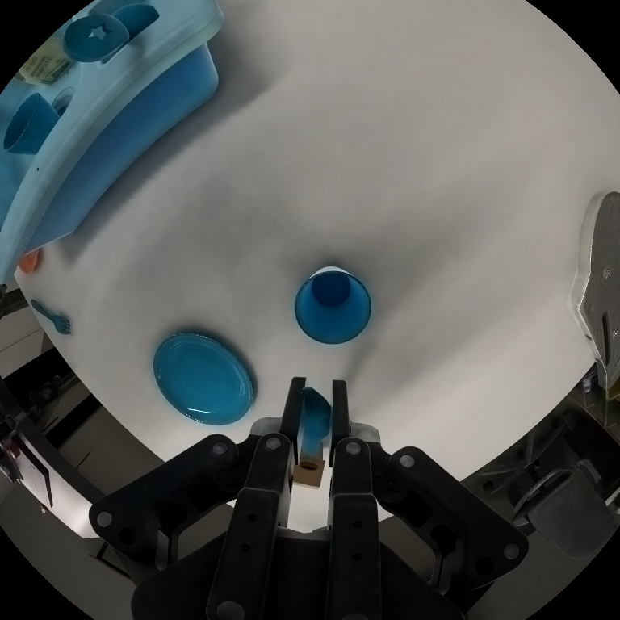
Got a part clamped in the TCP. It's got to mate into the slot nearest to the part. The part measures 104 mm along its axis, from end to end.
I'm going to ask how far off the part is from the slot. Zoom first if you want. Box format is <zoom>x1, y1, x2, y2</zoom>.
<zoom>260, 400, 360, 500</zoom>
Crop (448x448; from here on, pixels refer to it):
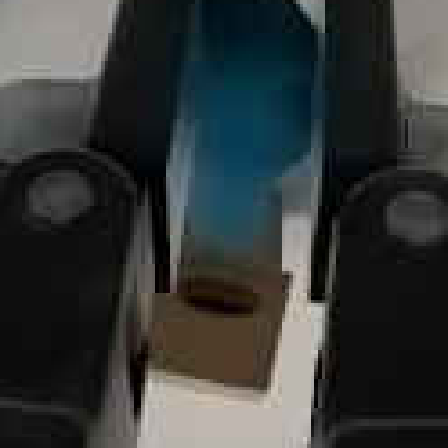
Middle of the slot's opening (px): (217, 296)
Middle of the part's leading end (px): (224, 246)
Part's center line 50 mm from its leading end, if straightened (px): (227, 182)
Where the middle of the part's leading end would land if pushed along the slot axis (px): (224, 248)
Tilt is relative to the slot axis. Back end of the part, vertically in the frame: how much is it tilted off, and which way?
5°, up
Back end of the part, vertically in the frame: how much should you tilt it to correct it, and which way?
5°, down
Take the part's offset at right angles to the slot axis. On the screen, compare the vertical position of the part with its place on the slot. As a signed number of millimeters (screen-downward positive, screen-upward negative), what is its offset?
-8.7 mm
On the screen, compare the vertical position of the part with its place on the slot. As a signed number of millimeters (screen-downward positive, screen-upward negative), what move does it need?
+8.7 mm
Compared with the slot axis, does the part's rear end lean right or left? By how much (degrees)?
Right, 1 degree
